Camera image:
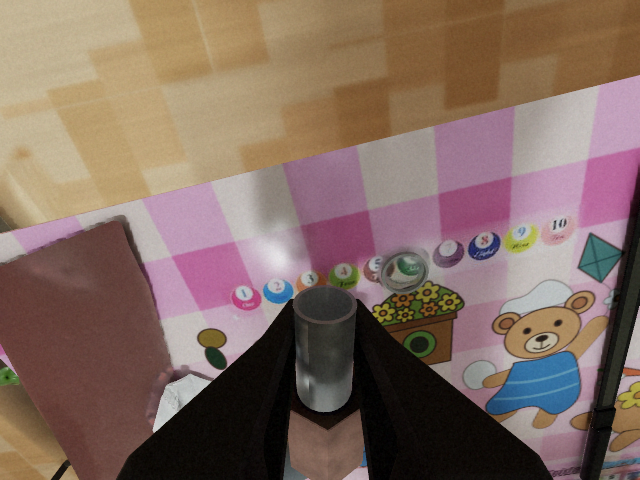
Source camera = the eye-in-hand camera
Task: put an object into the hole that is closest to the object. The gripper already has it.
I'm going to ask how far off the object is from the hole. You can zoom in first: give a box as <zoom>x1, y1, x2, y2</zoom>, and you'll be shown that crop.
<zoom>230, 260, 430, 460</zoom>
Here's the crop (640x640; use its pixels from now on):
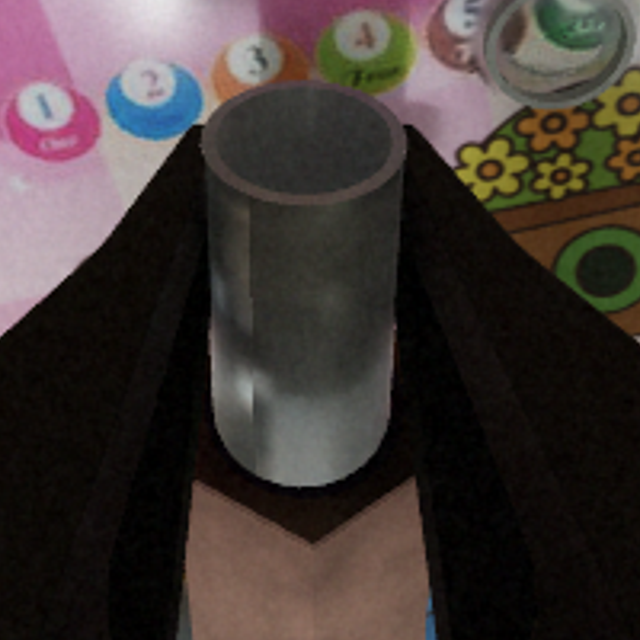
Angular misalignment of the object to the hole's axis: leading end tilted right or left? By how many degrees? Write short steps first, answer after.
Leading end at [301, 399]
30 mm back along its center line: [302, 241]
If it were straight, that would be at [299, 243]
The difference has a component of 3.2 px right
At about 7.45 px/mm, that's 3.2 / 7.45 = 0.4 mm
Its back end leans asin(0.4 / 30) = 1° that way, so its leading end points left
=> Left, 1°
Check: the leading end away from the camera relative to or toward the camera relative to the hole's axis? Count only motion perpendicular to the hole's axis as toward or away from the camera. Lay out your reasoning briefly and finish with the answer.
Leading end at [301, 399], hole at [304, 397]
Gap along the axis ≈ 3.4 mm
Pushed straight in, it lands at [301, 415]
Its miss has a component of 18.5 px toward the camera
Scale that way ≈ 6.04 px/mm
Offset = 18.5 / 6.04 = 3.1 mm
=> Toward
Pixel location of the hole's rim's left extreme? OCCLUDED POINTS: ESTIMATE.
[217, 397]
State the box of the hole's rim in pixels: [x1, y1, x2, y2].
[218, 325, 392, 484]
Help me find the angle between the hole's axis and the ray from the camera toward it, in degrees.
38°
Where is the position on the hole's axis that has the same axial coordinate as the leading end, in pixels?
[304, 381]
